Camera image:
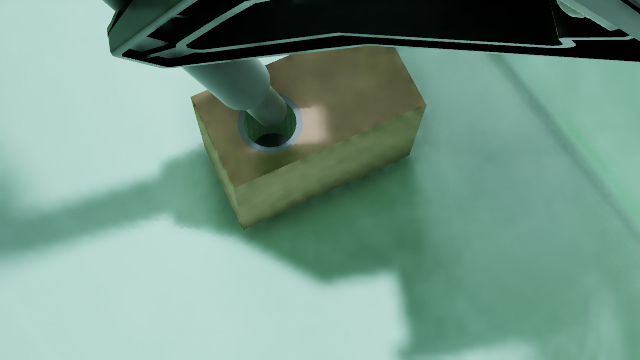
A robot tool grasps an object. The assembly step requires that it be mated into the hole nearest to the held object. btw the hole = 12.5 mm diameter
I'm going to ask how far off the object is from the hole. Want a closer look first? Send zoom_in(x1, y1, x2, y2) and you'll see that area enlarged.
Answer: zoom_in(190, 0, 340, 150)
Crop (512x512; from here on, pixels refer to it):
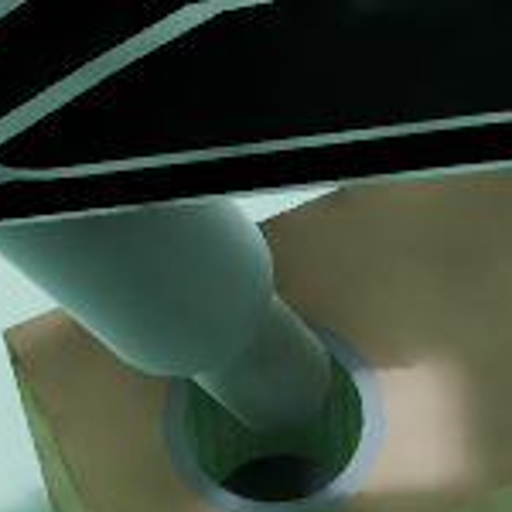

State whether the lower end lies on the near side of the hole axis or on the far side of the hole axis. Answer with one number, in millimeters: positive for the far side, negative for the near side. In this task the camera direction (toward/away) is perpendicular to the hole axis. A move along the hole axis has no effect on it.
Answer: 1.5

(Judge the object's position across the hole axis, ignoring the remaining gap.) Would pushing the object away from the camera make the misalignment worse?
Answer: Yes

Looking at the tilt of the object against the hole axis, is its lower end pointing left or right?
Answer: right

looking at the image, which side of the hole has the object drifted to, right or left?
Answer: right

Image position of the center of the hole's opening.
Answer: [273, 418]

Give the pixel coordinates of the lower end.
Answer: [279, 380]

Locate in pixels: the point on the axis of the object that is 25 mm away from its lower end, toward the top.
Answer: [174, 277]

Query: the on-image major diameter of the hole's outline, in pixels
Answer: 181 px

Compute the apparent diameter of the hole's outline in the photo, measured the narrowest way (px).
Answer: 166 px

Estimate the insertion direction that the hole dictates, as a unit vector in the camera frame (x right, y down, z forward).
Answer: [-0.02, 0.31, 0.95]

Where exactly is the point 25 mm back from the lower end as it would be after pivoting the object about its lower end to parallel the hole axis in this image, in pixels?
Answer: [268, 227]

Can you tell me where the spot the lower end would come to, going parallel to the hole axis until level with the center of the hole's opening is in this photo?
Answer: [281, 398]

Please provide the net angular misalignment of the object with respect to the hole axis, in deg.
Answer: 15.1 degrees
